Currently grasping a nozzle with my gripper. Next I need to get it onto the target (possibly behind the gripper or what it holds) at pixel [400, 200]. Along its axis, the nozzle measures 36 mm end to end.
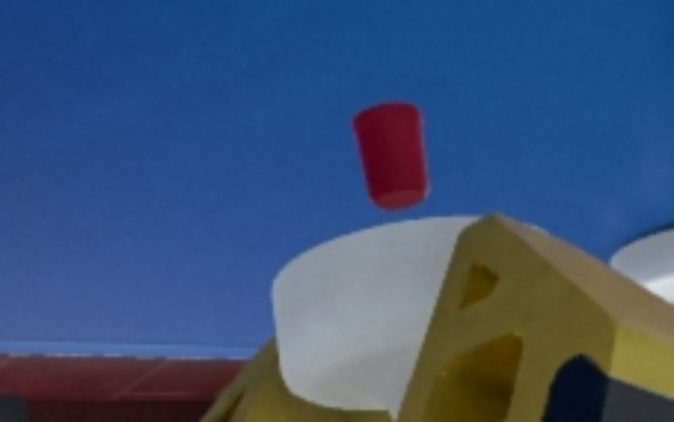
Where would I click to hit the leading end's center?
(416, 274)
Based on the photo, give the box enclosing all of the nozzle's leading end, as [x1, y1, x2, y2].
[272, 215, 560, 322]
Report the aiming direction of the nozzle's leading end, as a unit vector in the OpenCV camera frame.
[-0.13, -0.95, 0.30]
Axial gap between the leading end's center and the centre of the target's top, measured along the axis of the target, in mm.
10.7 mm
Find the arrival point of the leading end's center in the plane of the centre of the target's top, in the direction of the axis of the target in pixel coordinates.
(401, 185)
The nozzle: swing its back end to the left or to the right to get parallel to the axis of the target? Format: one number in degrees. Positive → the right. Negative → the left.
1
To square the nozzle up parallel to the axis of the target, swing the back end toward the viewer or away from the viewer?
away
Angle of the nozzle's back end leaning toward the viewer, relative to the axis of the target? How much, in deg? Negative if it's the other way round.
2
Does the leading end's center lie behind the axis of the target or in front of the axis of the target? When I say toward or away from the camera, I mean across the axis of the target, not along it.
in front
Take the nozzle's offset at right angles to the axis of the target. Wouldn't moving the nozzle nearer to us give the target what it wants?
No
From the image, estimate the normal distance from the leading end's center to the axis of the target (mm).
4.5 mm
